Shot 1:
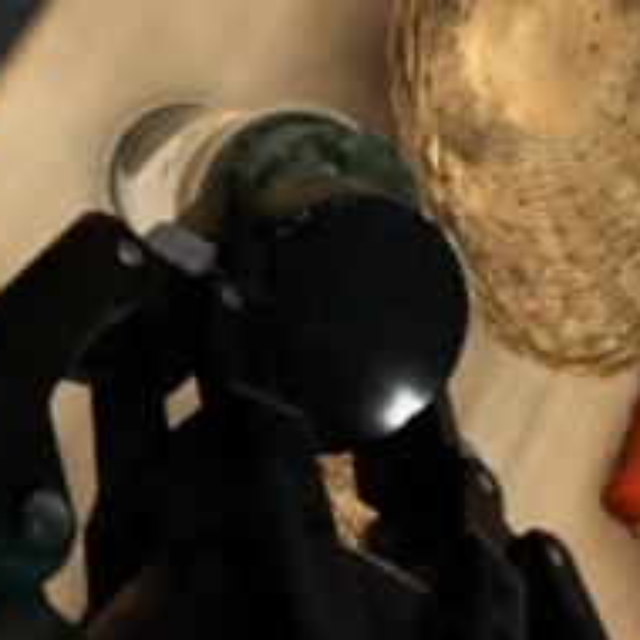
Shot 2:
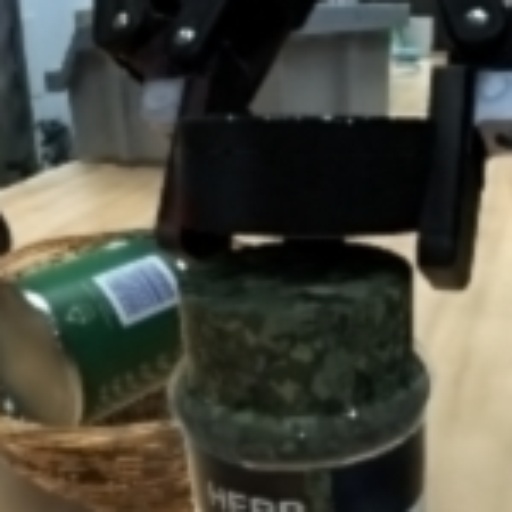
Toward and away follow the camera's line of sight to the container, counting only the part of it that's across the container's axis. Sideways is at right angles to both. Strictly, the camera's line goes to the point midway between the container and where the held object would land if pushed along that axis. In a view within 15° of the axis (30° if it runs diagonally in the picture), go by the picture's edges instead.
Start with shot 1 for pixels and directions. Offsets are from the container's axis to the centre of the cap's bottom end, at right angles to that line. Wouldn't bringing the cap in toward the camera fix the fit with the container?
No

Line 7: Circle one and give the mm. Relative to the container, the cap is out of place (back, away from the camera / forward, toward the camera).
Forward, toward the camera, 1 mm

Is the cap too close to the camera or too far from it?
Too close

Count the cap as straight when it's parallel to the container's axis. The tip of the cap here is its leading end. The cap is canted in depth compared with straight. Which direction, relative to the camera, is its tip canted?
Away from the camera

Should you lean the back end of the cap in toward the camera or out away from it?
away

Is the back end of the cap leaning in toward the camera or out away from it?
toward

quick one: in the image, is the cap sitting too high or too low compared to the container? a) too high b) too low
b

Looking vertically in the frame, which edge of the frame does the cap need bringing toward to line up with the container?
The top edge

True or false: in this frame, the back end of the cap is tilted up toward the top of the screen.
False

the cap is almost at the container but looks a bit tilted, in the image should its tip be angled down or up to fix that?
its tip should be angled down.
